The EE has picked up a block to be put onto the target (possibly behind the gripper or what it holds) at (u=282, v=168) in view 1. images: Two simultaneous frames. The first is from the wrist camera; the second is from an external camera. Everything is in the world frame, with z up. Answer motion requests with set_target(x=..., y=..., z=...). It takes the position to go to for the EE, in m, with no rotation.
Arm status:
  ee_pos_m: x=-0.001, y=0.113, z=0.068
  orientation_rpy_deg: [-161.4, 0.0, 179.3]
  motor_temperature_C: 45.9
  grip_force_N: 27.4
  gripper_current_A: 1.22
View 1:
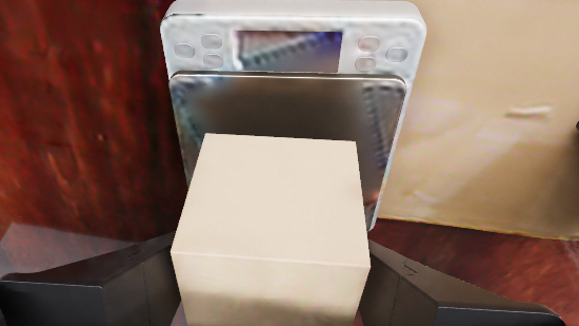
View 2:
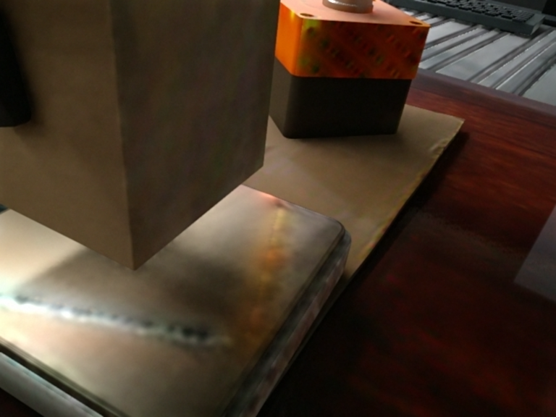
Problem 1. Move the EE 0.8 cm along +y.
set_target(x=-0.001, y=0.121, z=0.068)
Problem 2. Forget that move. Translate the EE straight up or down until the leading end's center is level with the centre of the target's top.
set_target(x=-0.001, y=0.113, z=0.044)
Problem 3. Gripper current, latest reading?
1.22 A
